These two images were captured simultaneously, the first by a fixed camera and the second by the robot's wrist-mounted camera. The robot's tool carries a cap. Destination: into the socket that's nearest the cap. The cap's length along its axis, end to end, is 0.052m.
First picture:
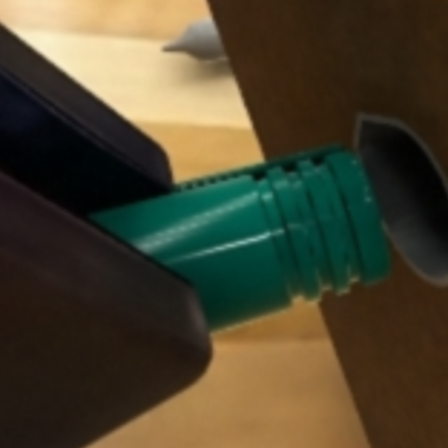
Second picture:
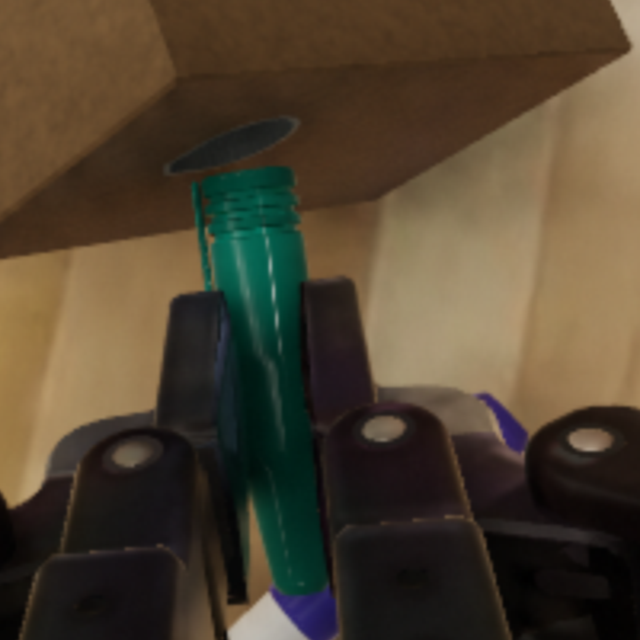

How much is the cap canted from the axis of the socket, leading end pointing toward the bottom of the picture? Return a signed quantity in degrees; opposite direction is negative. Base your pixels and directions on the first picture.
4
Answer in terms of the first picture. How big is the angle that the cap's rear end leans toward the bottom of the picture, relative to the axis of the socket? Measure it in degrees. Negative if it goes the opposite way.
-4
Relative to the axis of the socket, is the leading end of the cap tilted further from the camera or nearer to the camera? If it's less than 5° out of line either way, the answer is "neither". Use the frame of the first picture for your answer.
nearer
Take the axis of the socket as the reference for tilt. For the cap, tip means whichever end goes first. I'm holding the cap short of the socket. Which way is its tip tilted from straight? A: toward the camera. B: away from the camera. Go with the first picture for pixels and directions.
A
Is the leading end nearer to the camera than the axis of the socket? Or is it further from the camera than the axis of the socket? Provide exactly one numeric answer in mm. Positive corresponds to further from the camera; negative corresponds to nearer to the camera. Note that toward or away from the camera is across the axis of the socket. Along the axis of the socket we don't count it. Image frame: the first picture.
-0.2
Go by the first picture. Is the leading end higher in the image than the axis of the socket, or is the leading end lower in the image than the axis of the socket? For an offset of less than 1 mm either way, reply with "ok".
ok
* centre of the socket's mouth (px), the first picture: [405, 195]
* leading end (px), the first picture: [368, 207]
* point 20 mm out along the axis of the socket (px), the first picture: [177, 280]
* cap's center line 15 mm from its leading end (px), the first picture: [185, 260]
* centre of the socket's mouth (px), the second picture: [231, 147]
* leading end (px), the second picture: [241, 173]
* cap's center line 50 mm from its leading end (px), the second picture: [300, 575]
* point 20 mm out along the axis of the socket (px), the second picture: [286, 292]
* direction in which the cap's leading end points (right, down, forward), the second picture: [-0.14, -0.98, 0.14]
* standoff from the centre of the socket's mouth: 3.8 mm
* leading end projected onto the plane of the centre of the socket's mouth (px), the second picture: [231, 146]
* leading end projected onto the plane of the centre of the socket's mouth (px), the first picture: [406, 193]
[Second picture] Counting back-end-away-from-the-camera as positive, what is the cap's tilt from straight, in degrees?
9 degrees
